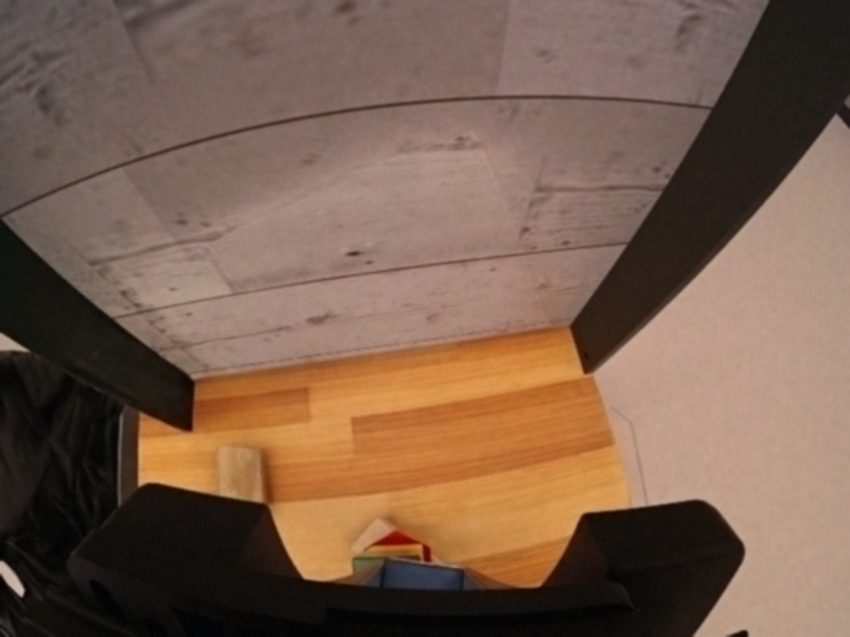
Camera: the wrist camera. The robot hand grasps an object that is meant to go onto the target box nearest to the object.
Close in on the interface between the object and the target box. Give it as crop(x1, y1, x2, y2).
crop(290, 397, 530, 637)
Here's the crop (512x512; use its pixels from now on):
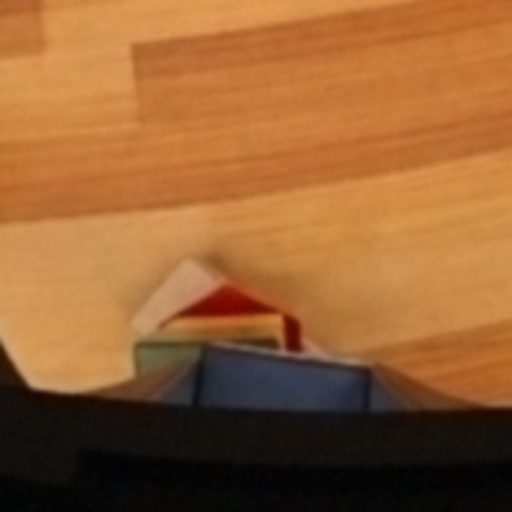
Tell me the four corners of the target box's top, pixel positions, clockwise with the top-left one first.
(132, 342), (278, 338), (287, 471), (140, 474)
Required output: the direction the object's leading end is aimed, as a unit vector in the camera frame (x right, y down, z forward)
[-0.01, 0.52, 0.86]
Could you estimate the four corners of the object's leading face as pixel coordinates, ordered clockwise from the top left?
(212, 340), (361, 361), (339, 509), (187, 487)
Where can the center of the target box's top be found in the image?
(209, 408)
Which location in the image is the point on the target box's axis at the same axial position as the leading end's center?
(206, 415)
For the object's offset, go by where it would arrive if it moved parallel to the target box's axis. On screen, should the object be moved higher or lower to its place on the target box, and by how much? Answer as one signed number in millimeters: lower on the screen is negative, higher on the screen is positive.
+2 mm
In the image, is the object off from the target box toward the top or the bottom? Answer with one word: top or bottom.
bottom
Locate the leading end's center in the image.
(275, 426)
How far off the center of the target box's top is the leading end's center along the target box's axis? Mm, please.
Can't tell exactly from nearly end-on: probably 0 to 12 mm. A look from the side would help.
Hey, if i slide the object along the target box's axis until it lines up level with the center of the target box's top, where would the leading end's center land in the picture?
(275, 419)
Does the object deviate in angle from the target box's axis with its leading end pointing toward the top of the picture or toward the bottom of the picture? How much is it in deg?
down, 6°
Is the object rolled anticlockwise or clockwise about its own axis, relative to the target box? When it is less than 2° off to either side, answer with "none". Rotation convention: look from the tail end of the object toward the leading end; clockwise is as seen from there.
clockwise
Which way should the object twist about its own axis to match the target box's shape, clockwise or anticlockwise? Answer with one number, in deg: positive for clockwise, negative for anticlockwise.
-12
